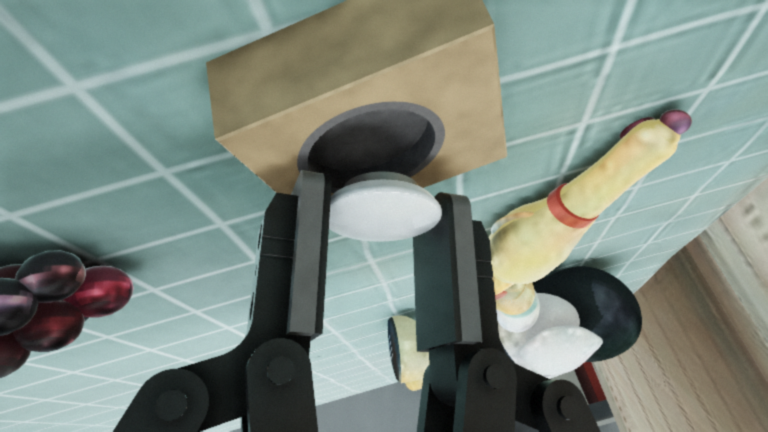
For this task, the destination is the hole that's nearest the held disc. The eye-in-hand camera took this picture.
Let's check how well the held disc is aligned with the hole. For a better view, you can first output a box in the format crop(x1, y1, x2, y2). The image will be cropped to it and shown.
crop(260, 60, 500, 300)
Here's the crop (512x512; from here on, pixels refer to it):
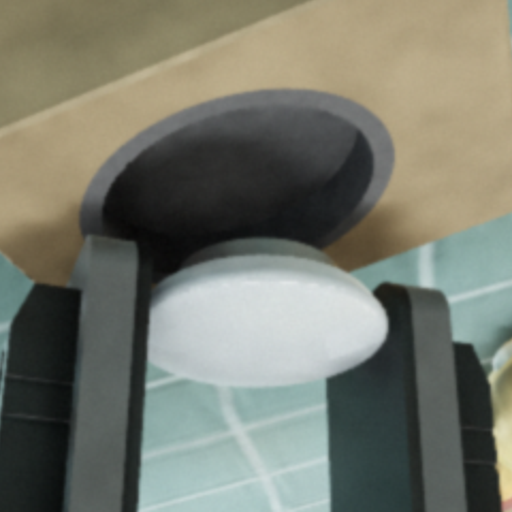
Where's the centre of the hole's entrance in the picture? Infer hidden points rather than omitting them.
(240, 199)
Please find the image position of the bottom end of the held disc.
(258, 279)
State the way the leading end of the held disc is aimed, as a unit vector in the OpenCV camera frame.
[-0.02, -0.91, 0.42]
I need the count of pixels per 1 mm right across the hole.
8.6
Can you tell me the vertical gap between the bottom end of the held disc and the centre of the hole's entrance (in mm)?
7.5
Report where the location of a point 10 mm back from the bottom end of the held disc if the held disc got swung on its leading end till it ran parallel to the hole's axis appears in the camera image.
(279, 352)
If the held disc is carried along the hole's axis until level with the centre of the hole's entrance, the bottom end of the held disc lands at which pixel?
(242, 226)
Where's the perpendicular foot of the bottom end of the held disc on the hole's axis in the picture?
(255, 253)
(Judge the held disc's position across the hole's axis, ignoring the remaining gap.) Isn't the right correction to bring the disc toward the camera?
Yes
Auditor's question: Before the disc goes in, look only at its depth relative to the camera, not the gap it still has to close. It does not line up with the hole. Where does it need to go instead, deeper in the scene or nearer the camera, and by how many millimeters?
Nearer the camera, 5.8 mm
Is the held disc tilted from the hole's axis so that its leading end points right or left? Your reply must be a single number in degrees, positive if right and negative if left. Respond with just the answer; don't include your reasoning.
13
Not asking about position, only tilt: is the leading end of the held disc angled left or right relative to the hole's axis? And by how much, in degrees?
13° right
